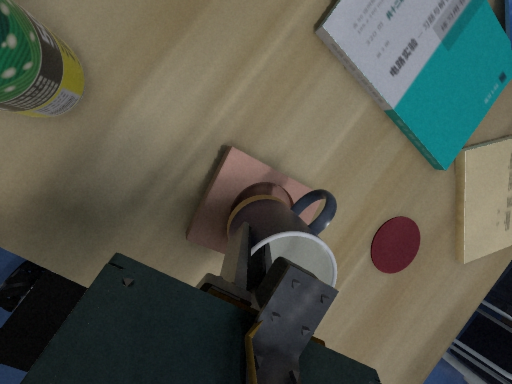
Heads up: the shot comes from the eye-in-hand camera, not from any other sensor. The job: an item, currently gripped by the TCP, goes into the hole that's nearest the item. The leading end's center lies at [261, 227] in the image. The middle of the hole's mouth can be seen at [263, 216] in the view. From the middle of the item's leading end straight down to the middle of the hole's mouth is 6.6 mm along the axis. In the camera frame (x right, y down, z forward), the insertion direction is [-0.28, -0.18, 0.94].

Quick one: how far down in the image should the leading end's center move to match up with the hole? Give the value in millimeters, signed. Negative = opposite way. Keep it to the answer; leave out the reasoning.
-11.5

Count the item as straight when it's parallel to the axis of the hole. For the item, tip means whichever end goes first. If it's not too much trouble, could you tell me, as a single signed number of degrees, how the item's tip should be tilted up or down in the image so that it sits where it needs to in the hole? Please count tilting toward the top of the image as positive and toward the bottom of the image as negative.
-3.8°

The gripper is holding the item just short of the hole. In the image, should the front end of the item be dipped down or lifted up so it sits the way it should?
down

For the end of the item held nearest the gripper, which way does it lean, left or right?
left

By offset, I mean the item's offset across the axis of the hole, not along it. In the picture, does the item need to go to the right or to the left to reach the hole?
It needs to go to the right.

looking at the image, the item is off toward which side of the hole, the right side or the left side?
the left side
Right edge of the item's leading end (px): [294, 226]
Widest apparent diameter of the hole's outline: 69 px
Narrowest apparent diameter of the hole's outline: 63 px
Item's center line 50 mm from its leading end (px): [272, 248]
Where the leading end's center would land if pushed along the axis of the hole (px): [259, 225]
